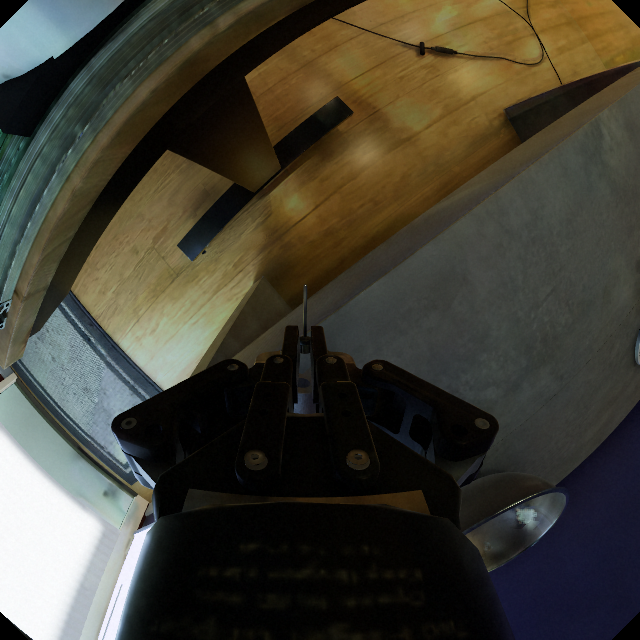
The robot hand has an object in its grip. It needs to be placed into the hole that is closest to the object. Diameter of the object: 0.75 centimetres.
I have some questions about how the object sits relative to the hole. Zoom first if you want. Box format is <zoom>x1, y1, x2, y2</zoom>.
<zoom>230, 300, 360, 430</zoom>
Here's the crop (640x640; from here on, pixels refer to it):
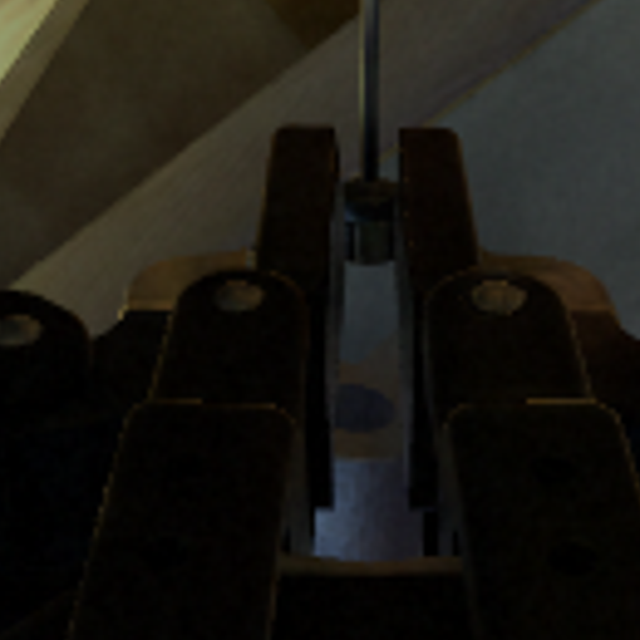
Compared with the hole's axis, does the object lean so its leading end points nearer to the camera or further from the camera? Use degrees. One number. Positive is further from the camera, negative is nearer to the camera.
+2
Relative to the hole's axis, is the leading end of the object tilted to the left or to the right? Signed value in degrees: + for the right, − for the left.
+7
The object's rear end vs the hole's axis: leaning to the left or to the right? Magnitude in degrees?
left, 7 degrees
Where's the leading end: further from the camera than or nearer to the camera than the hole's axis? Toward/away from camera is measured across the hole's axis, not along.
nearer
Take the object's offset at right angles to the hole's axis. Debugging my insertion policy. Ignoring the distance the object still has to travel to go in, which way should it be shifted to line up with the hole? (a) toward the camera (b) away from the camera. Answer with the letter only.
b
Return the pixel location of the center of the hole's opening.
(351, 407)
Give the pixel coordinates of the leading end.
(368, 253)
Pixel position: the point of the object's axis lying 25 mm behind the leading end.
(370, 44)
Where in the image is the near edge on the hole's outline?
(348, 431)
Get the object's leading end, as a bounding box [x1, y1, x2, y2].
[335, 239, 401, 268]
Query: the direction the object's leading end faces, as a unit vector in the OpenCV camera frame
[-0.03, 0.94, 0.35]
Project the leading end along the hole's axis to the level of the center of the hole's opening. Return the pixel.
(346, 420)
